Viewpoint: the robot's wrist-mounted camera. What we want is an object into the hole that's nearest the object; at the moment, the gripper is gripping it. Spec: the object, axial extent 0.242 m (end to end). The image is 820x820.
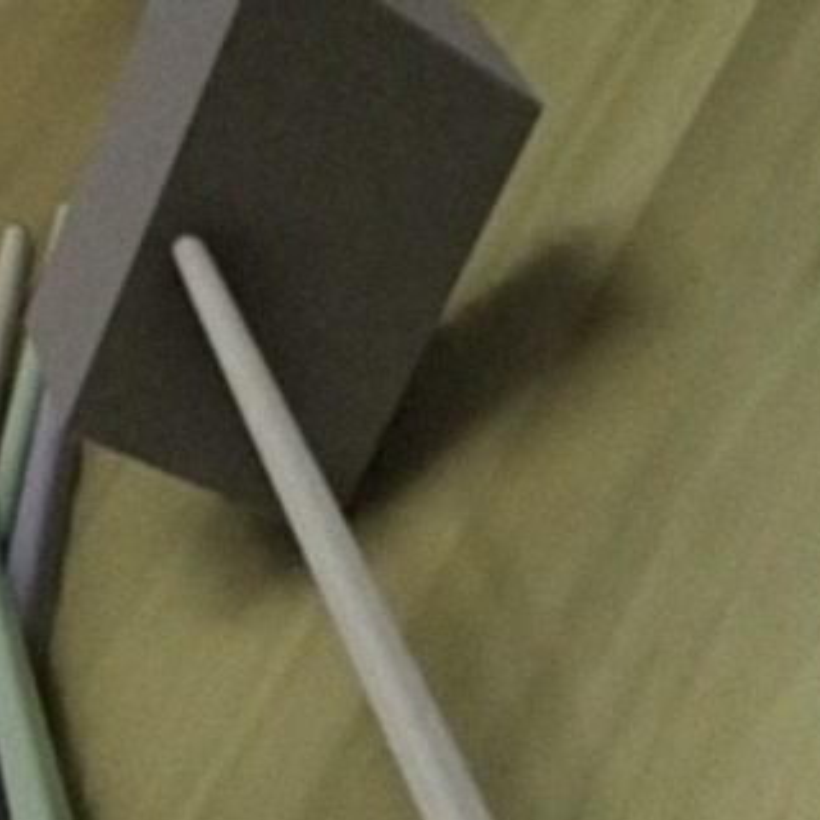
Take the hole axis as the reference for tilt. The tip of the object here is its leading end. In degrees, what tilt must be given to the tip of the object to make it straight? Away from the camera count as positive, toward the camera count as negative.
+9.0°

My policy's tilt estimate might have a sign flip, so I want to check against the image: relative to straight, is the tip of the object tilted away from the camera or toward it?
The tip is tilted toward the camera.

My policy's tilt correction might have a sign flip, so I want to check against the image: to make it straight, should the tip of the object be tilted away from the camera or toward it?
The tip should be tilted away from the camera.

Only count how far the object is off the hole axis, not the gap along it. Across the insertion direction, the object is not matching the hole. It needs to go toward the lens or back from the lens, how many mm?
Back from the lens, 3 mm.

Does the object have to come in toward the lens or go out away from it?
out

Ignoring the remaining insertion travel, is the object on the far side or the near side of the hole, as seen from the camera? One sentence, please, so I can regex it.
It is on the near side.
